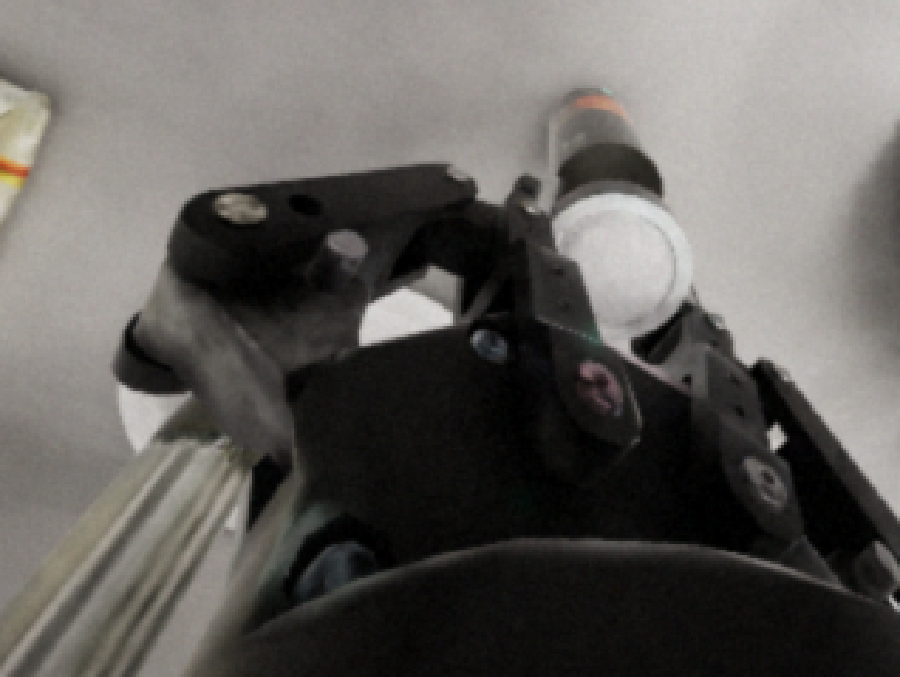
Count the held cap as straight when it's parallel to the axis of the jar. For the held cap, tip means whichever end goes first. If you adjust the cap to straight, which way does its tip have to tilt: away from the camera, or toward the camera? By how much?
Toward the camera, 8 degrees
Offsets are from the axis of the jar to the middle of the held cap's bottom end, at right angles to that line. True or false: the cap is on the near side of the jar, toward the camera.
True
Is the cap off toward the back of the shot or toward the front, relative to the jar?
Toward the front
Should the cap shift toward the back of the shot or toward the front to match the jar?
Toward the back
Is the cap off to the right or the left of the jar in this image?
The left
